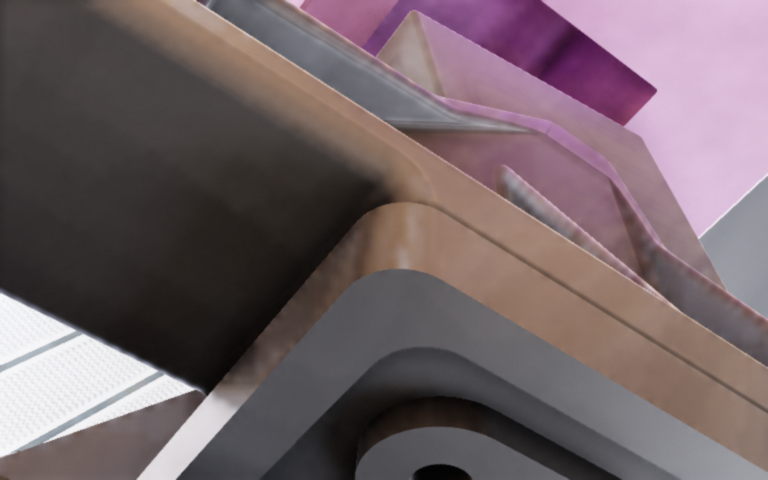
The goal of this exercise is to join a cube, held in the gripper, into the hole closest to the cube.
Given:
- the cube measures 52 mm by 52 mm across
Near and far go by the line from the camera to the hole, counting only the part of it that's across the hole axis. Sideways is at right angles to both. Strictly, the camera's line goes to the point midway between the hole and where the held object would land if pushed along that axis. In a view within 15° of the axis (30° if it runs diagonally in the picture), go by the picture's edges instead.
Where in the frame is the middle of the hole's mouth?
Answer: (463, 134)
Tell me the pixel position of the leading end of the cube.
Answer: (442, 182)
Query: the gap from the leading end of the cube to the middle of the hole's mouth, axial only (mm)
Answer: 5.6 mm
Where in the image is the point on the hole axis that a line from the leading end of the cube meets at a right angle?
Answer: (472, 152)
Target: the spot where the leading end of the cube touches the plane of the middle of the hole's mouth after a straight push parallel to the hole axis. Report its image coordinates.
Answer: (433, 164)
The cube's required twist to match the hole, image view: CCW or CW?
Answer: CW
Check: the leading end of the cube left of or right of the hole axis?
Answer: Left
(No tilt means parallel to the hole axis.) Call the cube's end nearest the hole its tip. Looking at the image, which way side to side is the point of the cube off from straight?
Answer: Right
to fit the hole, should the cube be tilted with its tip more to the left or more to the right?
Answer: left
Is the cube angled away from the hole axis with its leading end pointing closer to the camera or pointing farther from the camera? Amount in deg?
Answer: Closer, 3°
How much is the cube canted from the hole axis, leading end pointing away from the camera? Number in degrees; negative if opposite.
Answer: -3
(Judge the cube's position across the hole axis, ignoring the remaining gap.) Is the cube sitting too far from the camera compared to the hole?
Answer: Yes
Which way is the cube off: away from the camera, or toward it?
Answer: away
